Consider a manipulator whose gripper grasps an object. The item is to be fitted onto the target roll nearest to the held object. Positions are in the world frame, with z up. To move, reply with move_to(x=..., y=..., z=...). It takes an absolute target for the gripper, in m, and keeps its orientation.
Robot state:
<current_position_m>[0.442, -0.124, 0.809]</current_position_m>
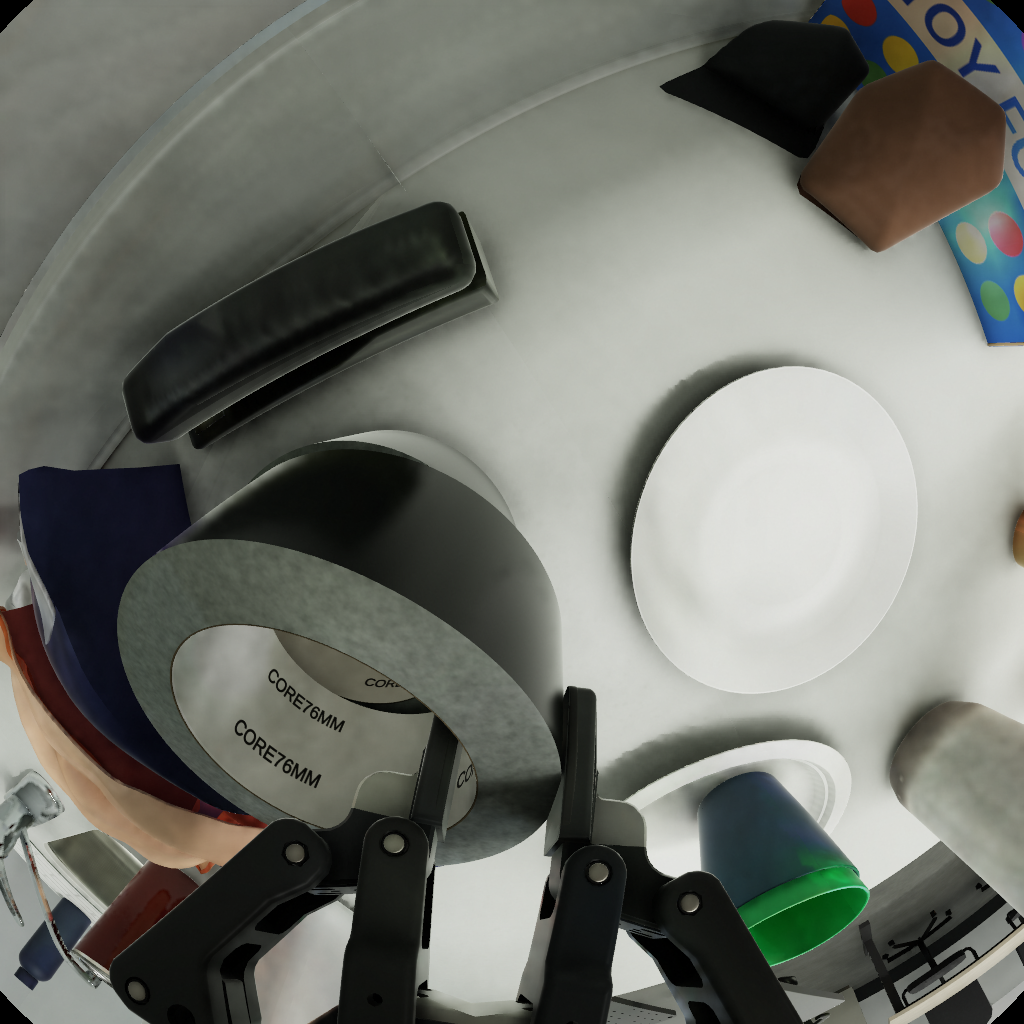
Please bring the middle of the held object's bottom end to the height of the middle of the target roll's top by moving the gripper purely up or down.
move_to(x=0.442, y=-0.124, z=0.798)
